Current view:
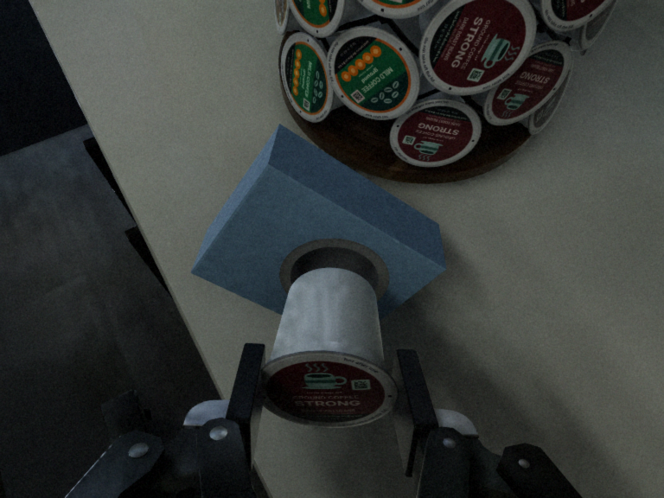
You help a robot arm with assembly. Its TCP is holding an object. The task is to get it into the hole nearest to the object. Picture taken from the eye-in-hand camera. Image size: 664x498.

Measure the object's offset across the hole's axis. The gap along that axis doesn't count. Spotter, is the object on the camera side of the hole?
Yes
